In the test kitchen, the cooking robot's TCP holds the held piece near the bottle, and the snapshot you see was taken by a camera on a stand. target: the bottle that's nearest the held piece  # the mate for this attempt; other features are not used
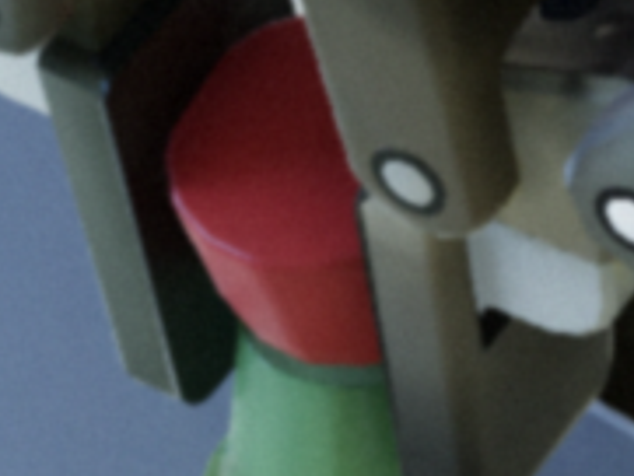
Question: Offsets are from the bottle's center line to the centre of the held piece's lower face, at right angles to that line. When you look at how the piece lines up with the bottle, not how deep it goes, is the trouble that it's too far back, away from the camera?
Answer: Yes

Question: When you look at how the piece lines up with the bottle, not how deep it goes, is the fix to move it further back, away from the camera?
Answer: No

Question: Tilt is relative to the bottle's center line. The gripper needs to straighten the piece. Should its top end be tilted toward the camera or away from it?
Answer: away

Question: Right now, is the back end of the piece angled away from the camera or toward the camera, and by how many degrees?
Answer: Toward the camera, 19.2 degrees

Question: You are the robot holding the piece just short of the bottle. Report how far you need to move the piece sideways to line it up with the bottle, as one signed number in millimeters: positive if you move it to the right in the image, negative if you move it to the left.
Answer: -1.2 mm

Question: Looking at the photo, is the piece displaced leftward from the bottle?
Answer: No

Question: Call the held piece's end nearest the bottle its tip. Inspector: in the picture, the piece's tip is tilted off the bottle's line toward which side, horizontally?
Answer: Right
